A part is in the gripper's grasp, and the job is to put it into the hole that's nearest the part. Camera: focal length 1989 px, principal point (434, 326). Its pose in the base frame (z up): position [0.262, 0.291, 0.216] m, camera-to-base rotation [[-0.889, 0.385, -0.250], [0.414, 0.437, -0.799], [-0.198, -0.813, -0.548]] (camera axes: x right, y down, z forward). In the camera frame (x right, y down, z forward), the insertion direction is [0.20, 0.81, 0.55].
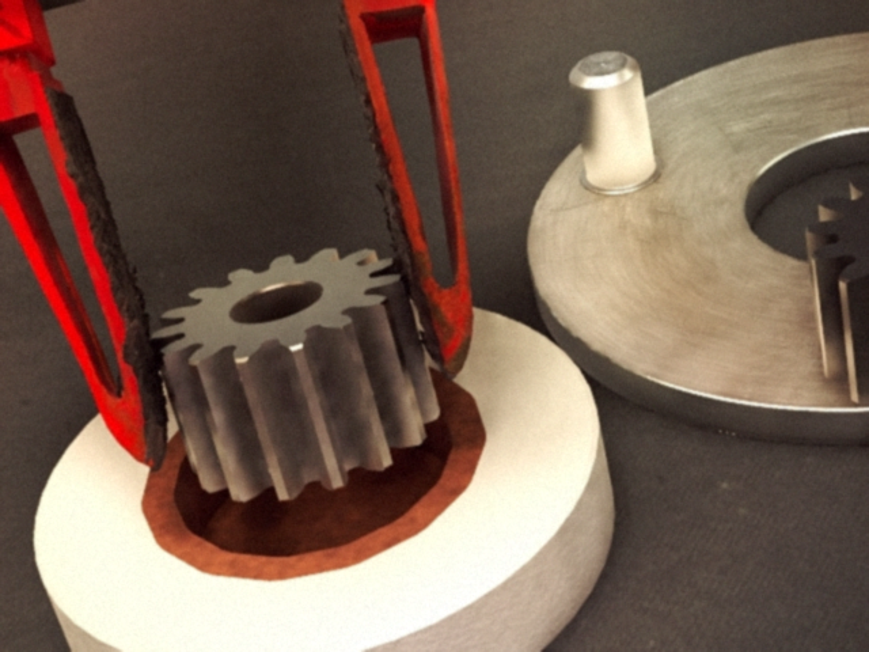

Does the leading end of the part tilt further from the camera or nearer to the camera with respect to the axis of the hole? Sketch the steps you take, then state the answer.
Leading end at (316, 438)
20 mm back along its center line: (284, 330)
If it were straight, that would be at (288, 340)
The difference has a component of 12.5 px further from the camera
At about 3.31 px/mm, that's 12.5 / 3.31 = 3.8 mm
Its tail end leans asin(3.8 / 20) = 11° that way, so its leading end points nearer to the camera
Final answer: Nearer
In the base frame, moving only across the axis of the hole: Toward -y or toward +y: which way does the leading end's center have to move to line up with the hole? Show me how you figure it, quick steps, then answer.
Move to the right ≈ -1.8 mm, along [-0.98, 0.21, 0.00]
Move further from the camera ≈ 1.0 mm, along [-0.21, -0.98, 0.00]
y: -1.8 × 0.21 + 1.0 × -0.98 = -1.4 mm
Final answer: -y
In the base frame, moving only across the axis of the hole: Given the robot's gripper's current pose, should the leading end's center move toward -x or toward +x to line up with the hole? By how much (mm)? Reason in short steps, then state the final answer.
Move to the right ≈ -1.8 mm, along [-0.98, 0.21, 0.00]
Move further from the camera ≈ 1.0 mm, along [-0.21, -0.98, 0.00]
x: -1.8 × -0.98 + 1.0 × -0.21 = 1.6 mm
Final answer: +x, 1.6 mm
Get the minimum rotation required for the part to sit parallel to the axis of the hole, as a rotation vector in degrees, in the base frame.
[-11, 2, 0]
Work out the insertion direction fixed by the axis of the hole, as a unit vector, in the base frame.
[0.00, 0.00, -1.00]
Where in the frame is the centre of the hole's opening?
(312, 461)
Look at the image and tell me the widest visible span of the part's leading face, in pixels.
253 px
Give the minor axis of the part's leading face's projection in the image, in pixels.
105 px
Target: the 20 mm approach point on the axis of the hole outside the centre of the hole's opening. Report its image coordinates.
(284, 365)
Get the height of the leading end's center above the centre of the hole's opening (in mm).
5.0 mm
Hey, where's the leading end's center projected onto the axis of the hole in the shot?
(305, 437)
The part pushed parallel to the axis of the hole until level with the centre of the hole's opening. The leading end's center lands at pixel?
(323, 461)
